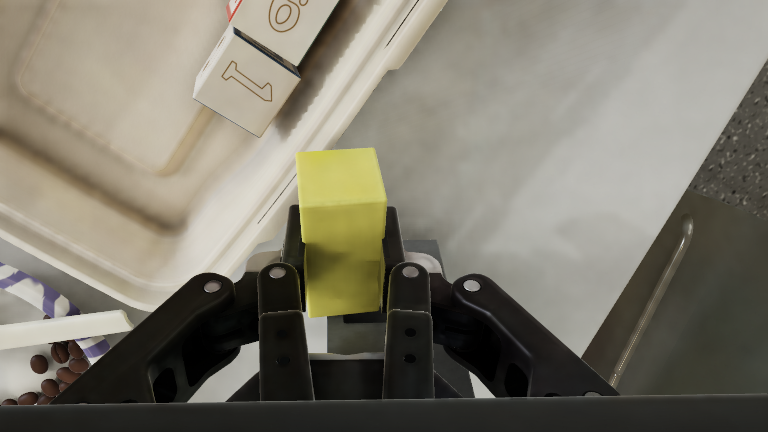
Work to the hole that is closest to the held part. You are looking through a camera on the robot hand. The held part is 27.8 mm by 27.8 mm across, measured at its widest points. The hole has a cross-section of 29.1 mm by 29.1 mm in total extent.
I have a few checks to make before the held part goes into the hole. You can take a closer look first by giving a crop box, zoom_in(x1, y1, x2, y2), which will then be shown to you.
zoom_in(130, 130, 430, 430)
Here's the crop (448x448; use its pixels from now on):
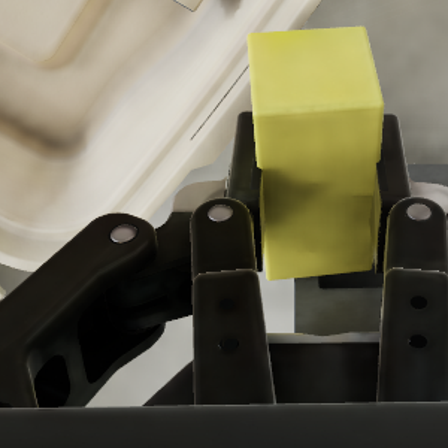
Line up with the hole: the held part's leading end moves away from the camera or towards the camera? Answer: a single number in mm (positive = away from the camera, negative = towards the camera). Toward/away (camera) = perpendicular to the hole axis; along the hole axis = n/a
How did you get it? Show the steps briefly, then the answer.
Leading end at [314, 235], hole at [370, 247]
Gap along the axis ≈ 2.5 mm
Pushed straight in, it lands at [314, 241]
Its miss has a component of 3.6 px away from the camera
Scale that way ≈ 2.64 px/mm
Offset = 3.6 / 2.64 = 1.4 mm
Answer: -1.4
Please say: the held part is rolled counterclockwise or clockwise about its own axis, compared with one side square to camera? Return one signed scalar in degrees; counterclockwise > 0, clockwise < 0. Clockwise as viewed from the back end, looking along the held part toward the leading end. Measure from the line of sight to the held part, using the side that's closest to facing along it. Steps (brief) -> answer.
Across its leading end, its midline runs from [263, 240] to [364, 230]
Square to the camera, that would run from [263, 236] to [365, 234]
So it's rolled about 6° counterclockwise
Answer: 6
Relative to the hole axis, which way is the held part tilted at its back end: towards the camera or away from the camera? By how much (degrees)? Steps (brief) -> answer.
If it were straight, the held part would be seen about 45° from end-on
It's seen about 38° from end-on
Its back end leans 45 - 38 = 7° towards the camera, so its leading end points away from the camera
Answer: 7° towards
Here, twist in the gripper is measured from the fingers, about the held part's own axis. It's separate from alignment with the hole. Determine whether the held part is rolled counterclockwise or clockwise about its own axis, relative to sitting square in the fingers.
counterclockwise
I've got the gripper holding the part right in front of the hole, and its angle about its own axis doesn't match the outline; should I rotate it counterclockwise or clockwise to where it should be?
Rotate it 5° clockwise.
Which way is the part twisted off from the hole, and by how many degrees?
Counterclockwise, 5°
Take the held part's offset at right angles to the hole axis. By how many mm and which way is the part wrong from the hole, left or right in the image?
15.5 mm left
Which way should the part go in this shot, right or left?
It should go right.
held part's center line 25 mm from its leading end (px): [313, 173]
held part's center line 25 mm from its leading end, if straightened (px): [315, 165]
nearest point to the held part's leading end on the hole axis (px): [371, 240]
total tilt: 7°
